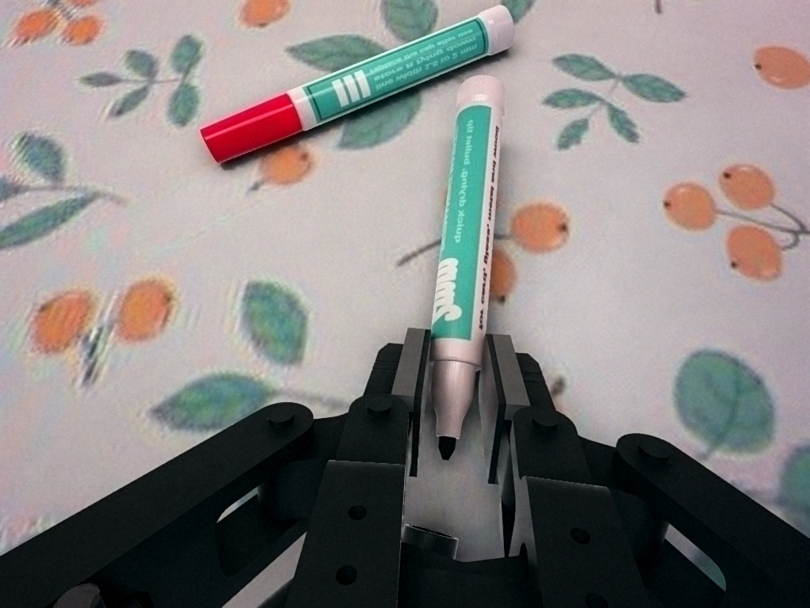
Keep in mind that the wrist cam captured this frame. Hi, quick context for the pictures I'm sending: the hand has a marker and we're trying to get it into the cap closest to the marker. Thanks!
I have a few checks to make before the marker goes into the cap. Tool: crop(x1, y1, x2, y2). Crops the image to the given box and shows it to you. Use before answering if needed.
crop(290, 338, 560, 608)
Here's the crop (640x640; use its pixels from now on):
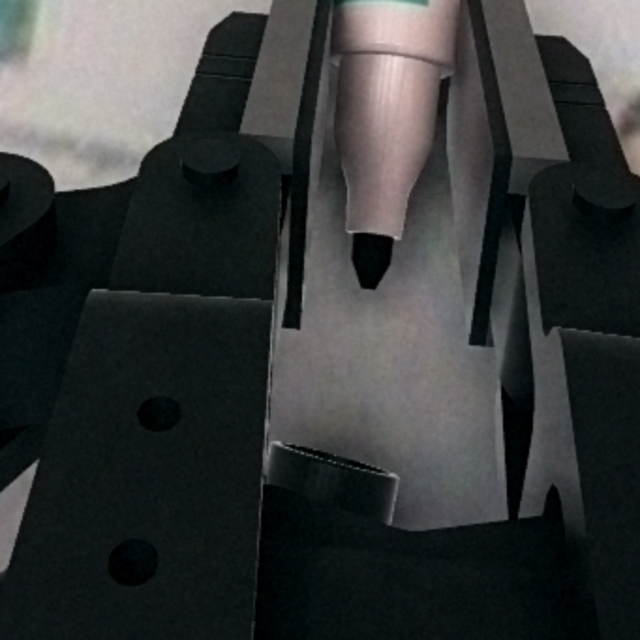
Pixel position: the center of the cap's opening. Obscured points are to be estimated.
(334, 458)
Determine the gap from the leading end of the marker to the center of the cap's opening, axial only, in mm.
18.4 mm
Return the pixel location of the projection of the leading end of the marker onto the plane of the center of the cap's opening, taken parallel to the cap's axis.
(333, 463)
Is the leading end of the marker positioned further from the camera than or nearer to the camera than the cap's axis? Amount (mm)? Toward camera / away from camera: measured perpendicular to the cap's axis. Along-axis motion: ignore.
Can't tell exactly from this view: somewhere between 18.0 mm nearer and 3.0 mm nearer. I'd look again from closer, or from another side.
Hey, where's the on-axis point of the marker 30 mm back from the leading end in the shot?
(393, 34)
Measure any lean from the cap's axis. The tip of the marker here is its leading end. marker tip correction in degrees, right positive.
-6
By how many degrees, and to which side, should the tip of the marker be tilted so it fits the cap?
6° to the left
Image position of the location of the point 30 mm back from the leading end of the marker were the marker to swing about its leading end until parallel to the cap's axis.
(417, 43)
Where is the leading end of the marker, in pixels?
(368, 289)
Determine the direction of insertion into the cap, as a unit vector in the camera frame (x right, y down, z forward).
[-0.24, 0.90, -0.37]
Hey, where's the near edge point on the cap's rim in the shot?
(333, 462)
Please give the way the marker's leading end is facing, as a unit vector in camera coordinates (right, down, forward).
[-0.13, 0.93, -0.33]
